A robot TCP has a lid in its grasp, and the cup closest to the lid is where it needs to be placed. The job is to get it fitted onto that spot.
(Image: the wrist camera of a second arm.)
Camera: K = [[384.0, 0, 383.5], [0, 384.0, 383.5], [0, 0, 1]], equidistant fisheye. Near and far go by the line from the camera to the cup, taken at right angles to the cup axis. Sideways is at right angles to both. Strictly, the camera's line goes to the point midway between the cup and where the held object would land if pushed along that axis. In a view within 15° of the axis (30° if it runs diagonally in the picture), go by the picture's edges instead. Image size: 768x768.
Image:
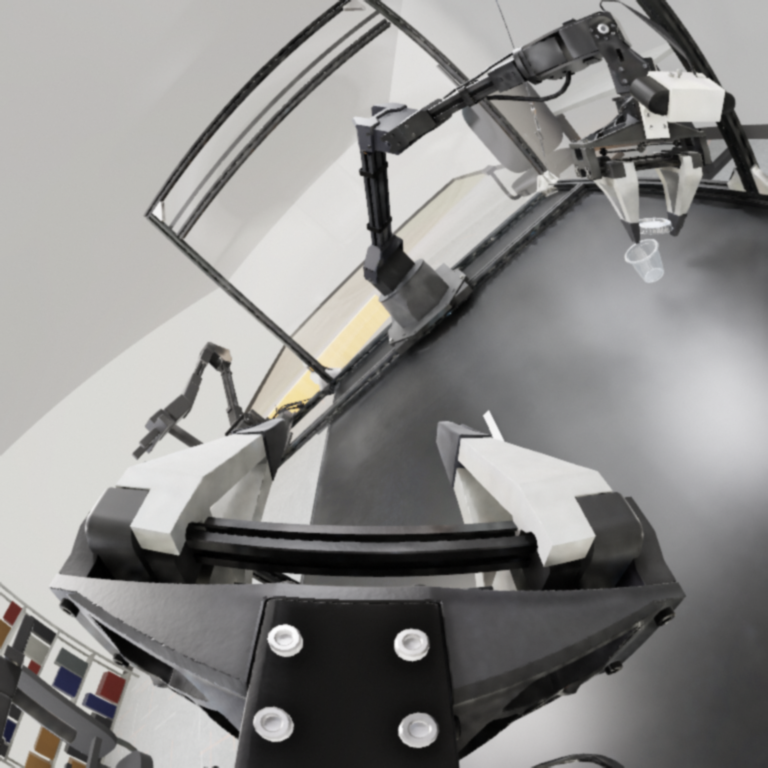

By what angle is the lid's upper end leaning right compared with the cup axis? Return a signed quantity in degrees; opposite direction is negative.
23
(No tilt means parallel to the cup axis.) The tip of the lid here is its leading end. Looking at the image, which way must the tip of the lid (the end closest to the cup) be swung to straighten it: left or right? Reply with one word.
right
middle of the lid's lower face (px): (652, 228)
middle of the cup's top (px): (640, 250)
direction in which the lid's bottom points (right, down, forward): [0.34, 0.81, 0.48]
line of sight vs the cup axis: 62°
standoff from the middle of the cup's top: 11.9 mm
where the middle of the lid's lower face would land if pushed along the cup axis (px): (657, 237)
